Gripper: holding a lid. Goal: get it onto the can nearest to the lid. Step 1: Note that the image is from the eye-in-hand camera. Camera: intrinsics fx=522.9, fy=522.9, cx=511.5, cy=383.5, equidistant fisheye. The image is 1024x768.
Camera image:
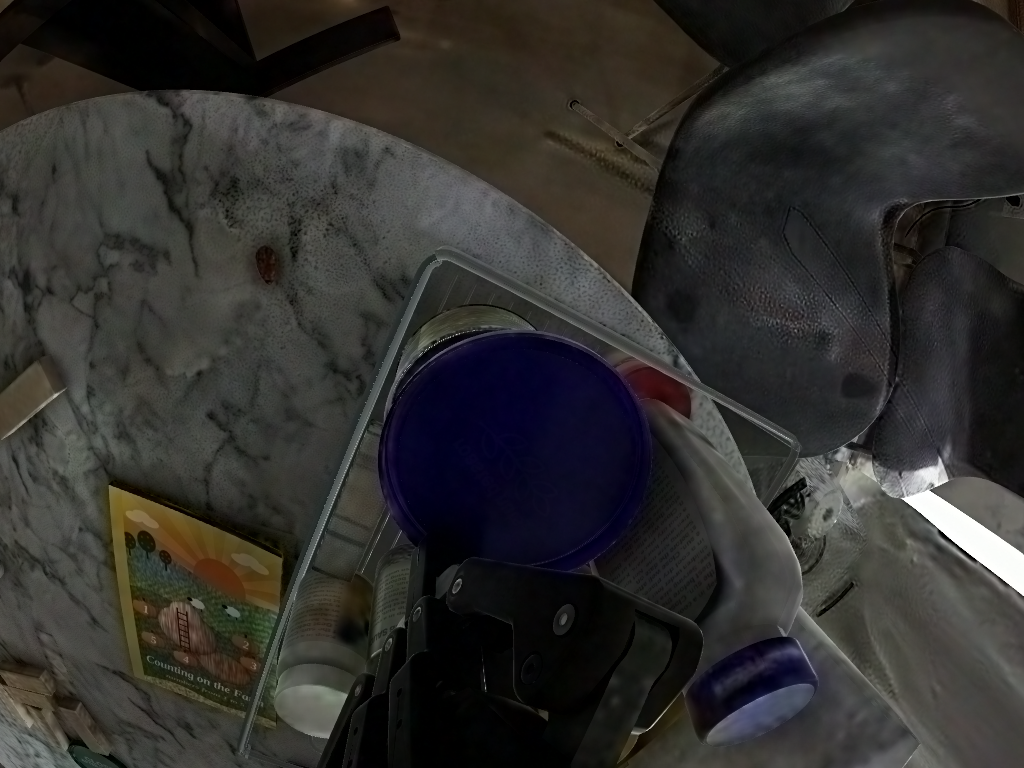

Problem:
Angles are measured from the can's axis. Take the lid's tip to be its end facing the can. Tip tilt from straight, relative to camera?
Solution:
3° away from the camera.
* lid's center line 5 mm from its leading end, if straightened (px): (517, 468)
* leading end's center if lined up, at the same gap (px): (501, 483)
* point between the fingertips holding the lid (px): (445, 552)

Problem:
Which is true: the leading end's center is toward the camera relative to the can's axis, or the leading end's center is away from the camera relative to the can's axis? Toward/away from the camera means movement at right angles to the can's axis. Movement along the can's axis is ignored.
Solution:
toward

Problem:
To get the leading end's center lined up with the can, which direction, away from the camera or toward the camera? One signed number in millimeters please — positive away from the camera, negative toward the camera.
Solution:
6

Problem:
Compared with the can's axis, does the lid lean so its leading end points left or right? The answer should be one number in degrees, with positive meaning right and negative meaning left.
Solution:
3

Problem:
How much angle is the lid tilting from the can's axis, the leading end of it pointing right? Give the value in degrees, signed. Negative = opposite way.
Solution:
3
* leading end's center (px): (515, 461)
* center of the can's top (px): (487, 429)
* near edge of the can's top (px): (458, 329)

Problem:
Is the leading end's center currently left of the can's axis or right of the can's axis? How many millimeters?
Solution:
right, 6 mm
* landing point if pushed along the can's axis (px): (498, 411)
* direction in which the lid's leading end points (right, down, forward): [-0.07, -0.26, 0.96]
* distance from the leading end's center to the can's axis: 9 mm
